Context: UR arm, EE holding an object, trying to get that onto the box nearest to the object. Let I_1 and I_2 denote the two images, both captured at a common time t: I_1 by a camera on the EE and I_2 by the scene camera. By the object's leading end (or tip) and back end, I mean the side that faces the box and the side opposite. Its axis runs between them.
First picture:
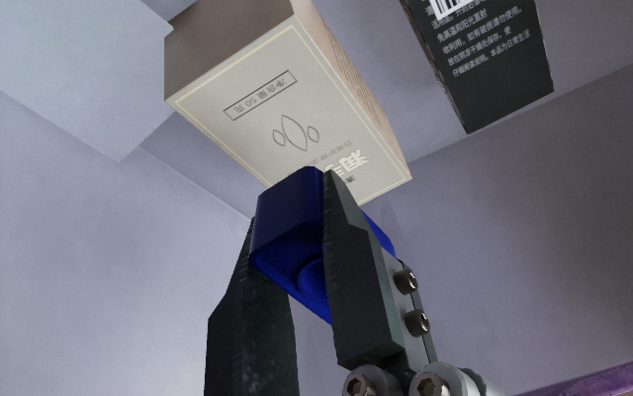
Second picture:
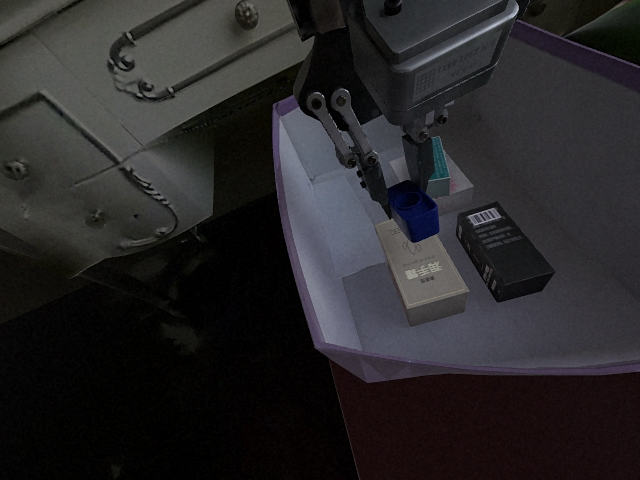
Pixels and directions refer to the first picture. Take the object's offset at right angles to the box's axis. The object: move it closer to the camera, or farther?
Farther
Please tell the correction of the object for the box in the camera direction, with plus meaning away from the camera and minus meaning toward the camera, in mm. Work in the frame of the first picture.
+4 mm
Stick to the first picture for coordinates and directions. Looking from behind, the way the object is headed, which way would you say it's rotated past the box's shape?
Counterclockwise.
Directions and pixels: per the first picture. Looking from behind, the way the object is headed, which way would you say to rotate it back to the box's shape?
Clockwise.
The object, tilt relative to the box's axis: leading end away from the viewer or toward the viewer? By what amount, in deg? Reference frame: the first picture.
10.4° away
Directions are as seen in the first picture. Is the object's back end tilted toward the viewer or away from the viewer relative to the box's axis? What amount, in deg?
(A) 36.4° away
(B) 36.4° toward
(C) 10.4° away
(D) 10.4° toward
D
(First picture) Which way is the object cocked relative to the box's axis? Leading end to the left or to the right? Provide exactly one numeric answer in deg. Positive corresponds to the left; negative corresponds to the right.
-6.7
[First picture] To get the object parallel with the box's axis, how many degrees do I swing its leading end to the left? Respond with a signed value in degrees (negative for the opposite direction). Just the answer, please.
6.7
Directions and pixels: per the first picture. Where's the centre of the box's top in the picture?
(307, 146)
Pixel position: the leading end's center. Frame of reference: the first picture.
(328, 221)
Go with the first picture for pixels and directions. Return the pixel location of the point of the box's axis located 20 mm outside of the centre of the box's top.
(317, 187)
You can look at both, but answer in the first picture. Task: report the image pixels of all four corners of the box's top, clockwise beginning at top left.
(164, 101), (297, 14), (412, 179), (313, 229)
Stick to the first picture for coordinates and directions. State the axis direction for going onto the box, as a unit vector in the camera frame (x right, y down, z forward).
[-0.19, -0.76, 0.62]
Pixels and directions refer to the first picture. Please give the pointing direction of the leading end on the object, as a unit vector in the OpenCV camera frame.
[-0.04, -0.67, 0.74]
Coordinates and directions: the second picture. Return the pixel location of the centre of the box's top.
(414, 252)
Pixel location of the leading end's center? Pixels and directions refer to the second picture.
(413, 222)
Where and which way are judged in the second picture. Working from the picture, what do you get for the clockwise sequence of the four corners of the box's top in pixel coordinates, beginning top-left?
(374, 223), (422, 207), (469, 291), (406, 308)
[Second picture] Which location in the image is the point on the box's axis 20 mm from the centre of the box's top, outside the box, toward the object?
(413, 240)
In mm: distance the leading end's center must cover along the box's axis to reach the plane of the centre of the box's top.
38 mm
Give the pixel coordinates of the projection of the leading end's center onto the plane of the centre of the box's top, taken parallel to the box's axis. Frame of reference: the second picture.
(415, 248)
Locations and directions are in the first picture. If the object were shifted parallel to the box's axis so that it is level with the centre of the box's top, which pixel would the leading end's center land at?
(306, 137)
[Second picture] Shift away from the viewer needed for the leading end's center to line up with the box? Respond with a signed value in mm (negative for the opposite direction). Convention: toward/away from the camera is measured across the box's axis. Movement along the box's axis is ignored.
-4
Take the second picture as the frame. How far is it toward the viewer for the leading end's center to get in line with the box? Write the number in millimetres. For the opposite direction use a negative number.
4
